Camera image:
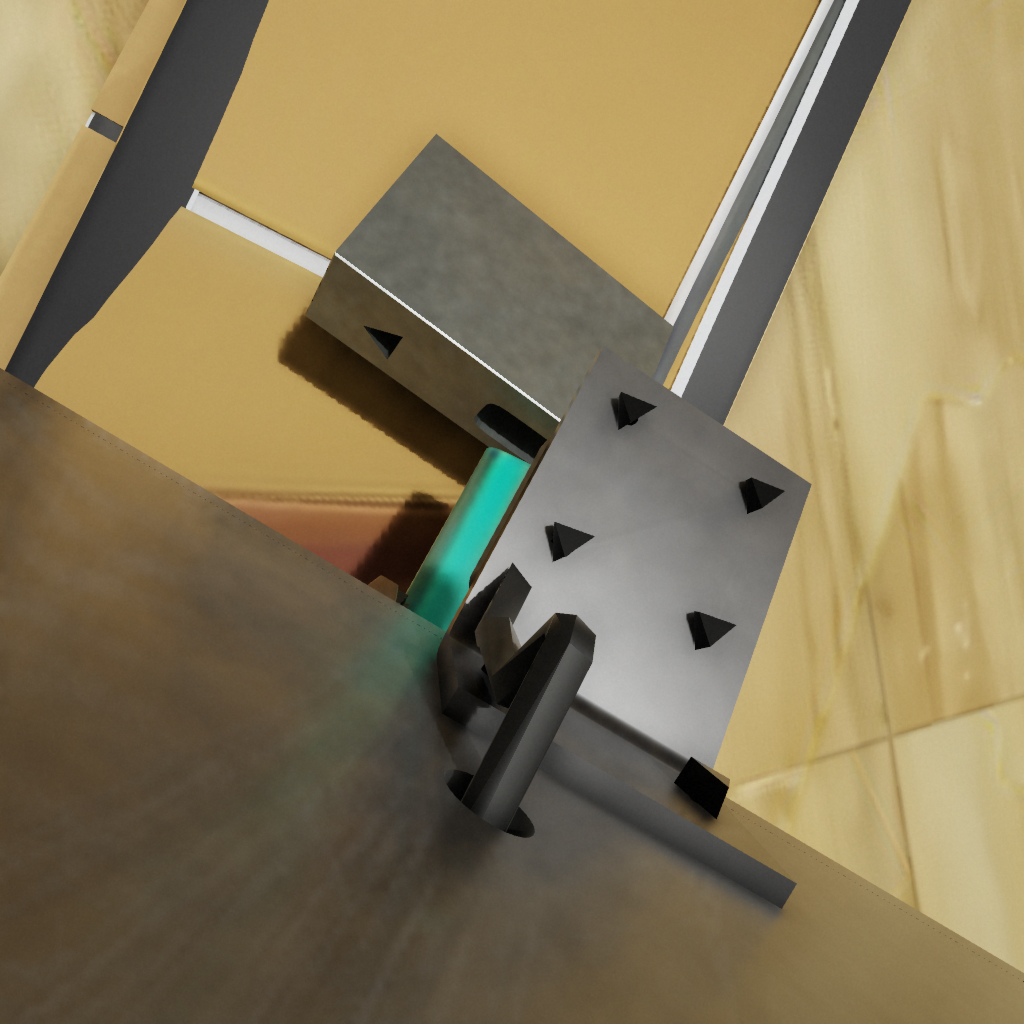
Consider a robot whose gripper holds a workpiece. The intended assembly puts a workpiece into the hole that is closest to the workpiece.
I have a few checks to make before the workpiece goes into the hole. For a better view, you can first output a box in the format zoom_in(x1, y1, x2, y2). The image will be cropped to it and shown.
zoom_in(400, 300, 750, 650)
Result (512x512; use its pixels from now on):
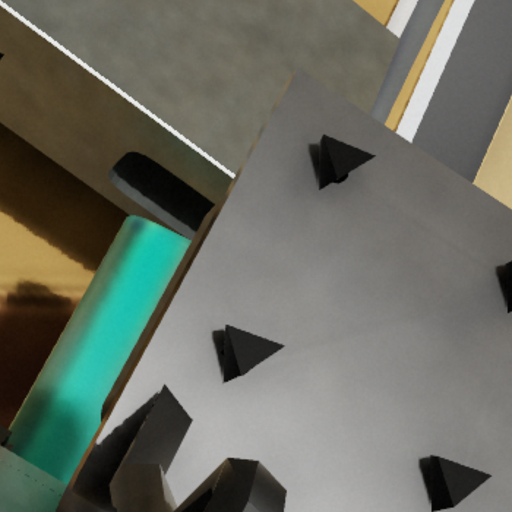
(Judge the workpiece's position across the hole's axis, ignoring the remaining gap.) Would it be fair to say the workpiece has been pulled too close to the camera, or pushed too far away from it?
pulled
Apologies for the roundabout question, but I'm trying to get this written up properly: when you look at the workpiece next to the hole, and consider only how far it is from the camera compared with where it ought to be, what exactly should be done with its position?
Move it farther from the camera
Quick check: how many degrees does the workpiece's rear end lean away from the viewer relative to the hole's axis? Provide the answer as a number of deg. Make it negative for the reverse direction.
-1
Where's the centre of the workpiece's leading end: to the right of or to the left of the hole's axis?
Right
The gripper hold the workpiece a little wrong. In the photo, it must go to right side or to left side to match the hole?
Left side
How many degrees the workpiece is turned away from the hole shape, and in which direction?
14° counterclockwise
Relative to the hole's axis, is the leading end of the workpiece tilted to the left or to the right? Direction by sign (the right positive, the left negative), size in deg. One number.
1
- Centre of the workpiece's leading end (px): (185, 251)
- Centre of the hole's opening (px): (172, 201)
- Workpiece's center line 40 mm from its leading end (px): (87, 446)
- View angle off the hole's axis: 52 degrees
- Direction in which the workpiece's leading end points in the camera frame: [0.37, -0.74, 0.56]
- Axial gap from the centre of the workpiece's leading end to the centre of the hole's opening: 9.6 mm
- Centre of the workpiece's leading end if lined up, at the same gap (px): (152, 241)
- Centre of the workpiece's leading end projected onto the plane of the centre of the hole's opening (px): (205, 211)
